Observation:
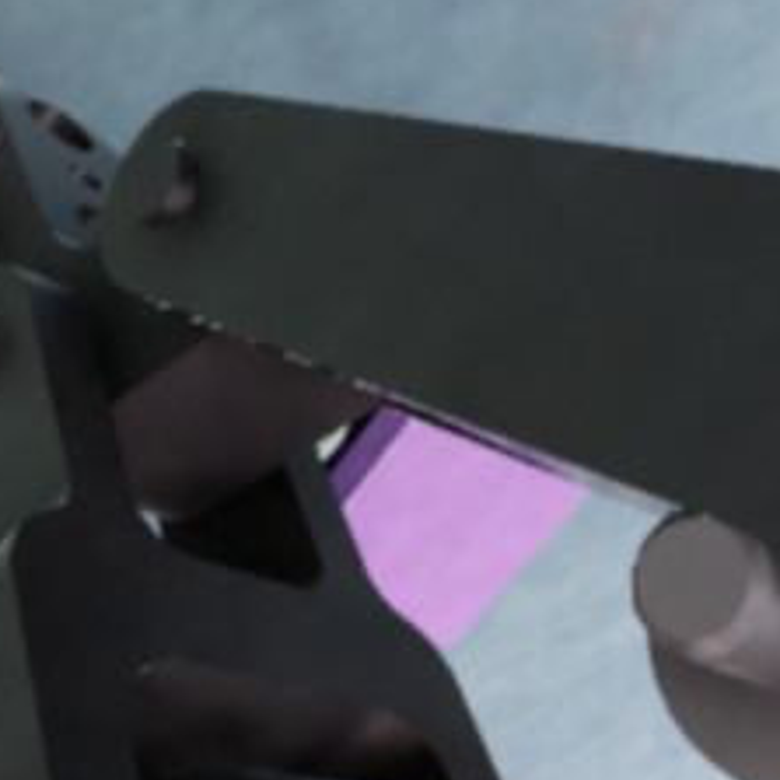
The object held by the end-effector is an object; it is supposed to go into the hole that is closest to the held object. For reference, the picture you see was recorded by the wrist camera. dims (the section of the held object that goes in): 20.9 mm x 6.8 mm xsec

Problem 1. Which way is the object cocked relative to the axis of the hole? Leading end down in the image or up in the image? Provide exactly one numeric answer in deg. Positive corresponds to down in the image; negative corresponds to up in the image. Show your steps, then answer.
Leading end at [322, 437]
10 mm back along its center line: [265, 414]
If it were straight, that would be at [259, 426]
The difference has a component of 12.1 px up in the image
At about 8.46 px/mm, that's 12.1 / 8.46 = 1.4 mm
Its tail end leans asin(1.4 / 10) = 8° that way, so its leading end points down in the image
So: 8
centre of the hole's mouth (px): [327, 439]
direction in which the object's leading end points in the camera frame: [0.70, 0.33, 0.63]
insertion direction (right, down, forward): [0.77, 0.19, 0.61]
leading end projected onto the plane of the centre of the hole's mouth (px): [330, 438]
